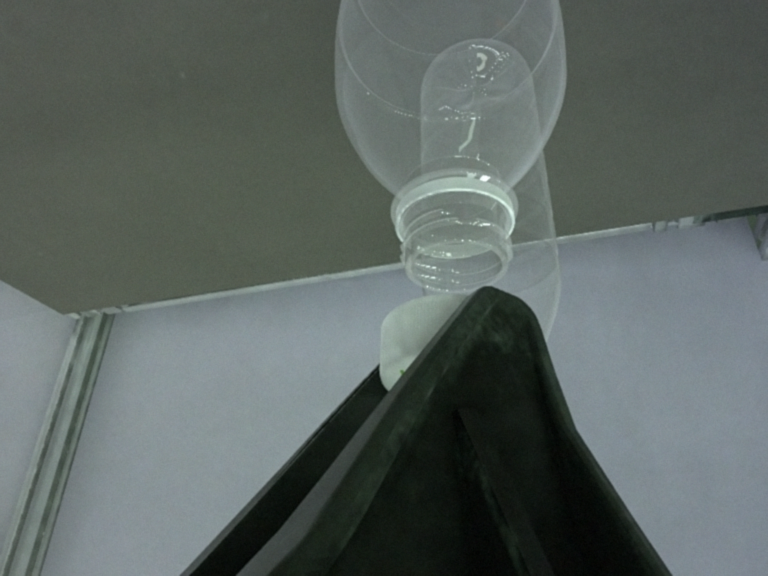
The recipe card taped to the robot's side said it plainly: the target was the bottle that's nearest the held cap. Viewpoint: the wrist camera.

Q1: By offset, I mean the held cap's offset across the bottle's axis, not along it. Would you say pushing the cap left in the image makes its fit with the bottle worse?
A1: Yes
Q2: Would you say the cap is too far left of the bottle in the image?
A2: Yes
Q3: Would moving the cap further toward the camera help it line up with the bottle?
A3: No
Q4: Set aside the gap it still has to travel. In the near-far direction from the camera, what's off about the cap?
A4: It's too near the camera.
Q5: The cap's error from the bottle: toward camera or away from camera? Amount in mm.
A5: Toward camera, 2 mm.
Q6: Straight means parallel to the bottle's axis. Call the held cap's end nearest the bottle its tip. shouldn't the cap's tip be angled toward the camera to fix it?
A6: yes
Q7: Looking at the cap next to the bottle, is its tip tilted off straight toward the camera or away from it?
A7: Its tip is tilted off away from the camera.
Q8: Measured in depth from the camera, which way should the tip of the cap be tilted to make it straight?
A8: Toward the camera
